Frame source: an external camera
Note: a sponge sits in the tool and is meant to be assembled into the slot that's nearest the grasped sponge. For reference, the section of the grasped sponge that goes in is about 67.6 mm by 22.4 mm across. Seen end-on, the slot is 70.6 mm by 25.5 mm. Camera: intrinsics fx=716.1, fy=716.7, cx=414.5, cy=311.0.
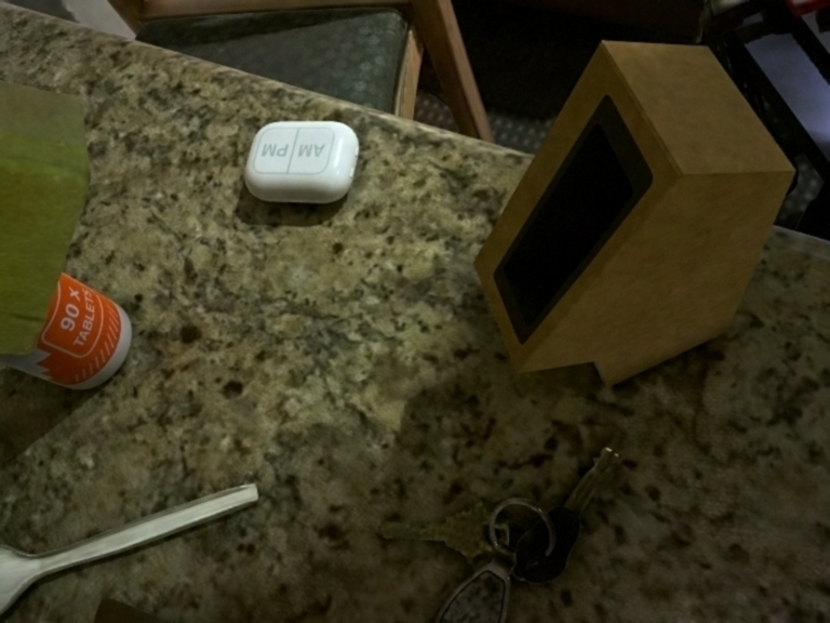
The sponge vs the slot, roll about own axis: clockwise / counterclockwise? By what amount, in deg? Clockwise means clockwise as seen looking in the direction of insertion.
0°
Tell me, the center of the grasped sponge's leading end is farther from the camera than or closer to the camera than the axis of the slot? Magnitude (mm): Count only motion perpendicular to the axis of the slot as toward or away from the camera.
closer, 6.6 mm
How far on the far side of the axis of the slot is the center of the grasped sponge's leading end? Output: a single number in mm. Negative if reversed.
-6.6
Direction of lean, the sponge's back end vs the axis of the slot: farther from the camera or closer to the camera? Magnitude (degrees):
closer, 13°
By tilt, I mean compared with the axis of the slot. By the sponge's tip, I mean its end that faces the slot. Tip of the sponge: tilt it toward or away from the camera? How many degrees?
Toward, 13°
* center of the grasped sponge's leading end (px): (59, 241)
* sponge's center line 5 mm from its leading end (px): (34, 238)
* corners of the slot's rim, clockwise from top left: (597, 121), (636, 191), (528, 329), (502, 269)
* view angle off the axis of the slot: 56°
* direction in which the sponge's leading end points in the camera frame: [0.80, 0.04, 0.59]
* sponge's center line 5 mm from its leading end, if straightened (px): (34, 242)
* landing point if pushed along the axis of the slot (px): (571, 212)
